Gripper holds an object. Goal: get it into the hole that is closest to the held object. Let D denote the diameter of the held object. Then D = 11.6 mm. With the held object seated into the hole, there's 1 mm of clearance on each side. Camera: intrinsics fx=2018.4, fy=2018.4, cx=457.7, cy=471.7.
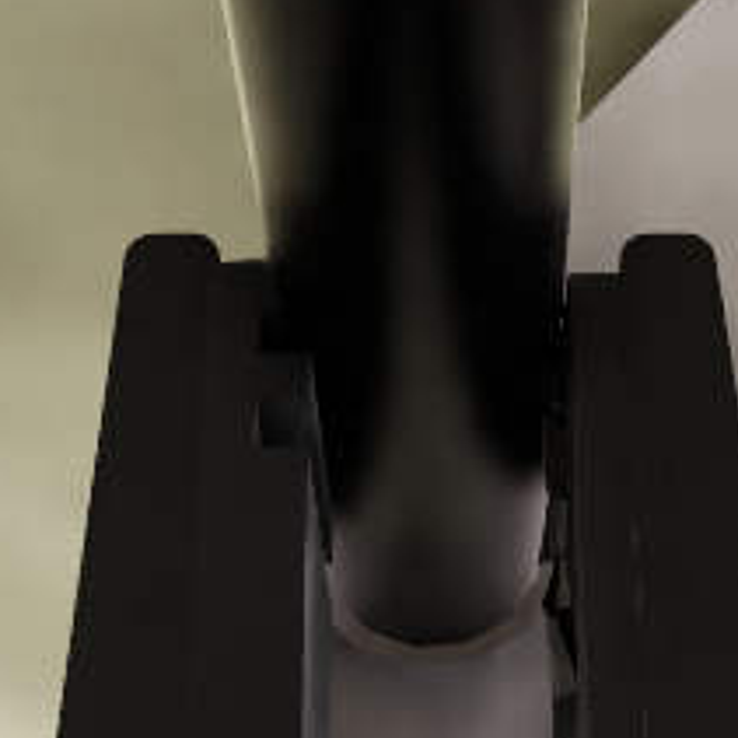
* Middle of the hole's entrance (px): [431, 547]
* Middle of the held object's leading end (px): [431, 541]
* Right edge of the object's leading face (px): [544, 540]
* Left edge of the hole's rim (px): [299, 548]
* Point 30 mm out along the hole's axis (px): [430, 175]
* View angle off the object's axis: 23 degrees

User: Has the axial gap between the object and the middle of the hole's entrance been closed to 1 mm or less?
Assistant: Yes
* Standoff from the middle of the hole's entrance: 0.9 mm
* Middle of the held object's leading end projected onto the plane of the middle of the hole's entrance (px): [431, 550]

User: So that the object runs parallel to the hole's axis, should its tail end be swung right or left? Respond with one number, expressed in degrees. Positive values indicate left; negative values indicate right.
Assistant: -1

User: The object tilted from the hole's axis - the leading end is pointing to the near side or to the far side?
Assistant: Far side

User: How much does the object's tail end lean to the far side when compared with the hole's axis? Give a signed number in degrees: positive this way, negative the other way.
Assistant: -6
